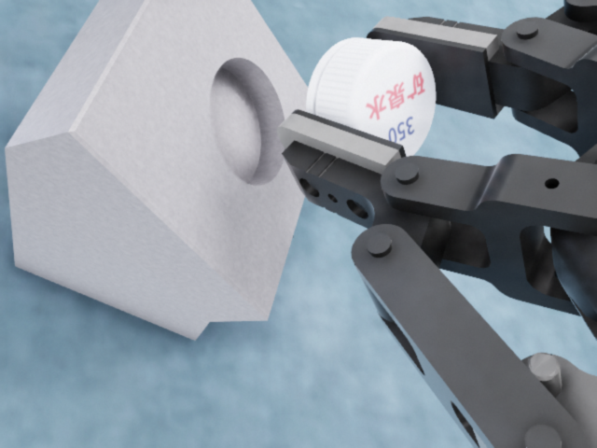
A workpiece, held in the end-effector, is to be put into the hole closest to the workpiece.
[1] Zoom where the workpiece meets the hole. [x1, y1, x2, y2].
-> [150, 0, 440, 290]
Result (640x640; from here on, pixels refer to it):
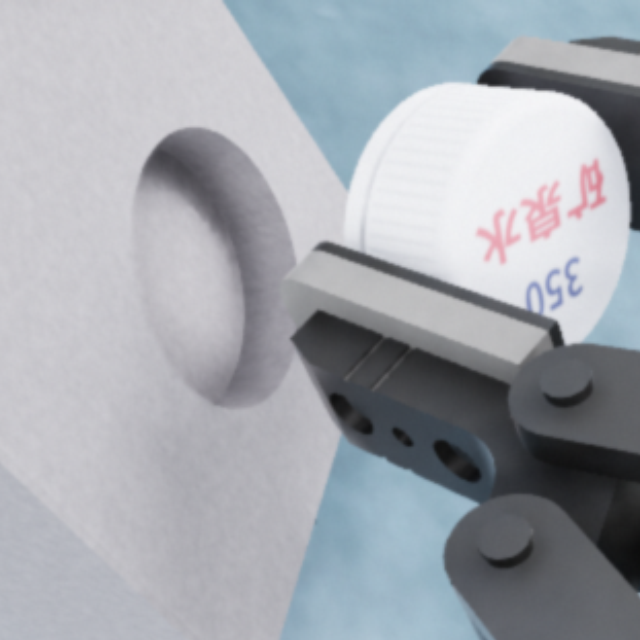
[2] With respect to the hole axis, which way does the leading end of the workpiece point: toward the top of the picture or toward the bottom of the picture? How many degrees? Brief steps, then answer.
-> Leading end at x=443, y=220
10 mm back along its center line: x=502, y=230
If it were straight, that would be at x=517, y=204
The difference has a component of 21.7 px toward the bottom of the picture
At about 8.46 px/mm, that's 21.7 / 8.46 = 2.6 mm
Its tail end leans asin(2.6 / 10) = 15° that way, so its leading end points toward the top of the picture
Final answer: Up, 15°
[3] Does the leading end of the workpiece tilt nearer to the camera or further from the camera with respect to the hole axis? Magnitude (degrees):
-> Further, 21°
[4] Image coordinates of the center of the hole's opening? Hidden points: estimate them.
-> x=222, y=269
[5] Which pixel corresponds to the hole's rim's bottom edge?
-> x=253, y=406
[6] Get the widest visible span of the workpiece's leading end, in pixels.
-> 271 px
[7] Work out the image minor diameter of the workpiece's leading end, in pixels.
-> 188 px
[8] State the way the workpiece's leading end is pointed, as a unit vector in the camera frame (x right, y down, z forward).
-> [-0.64, -0.25, 0.72]
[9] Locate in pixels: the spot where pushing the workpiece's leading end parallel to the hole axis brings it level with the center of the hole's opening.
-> x=221, y=269
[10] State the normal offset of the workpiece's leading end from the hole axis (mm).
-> 0.3 mm
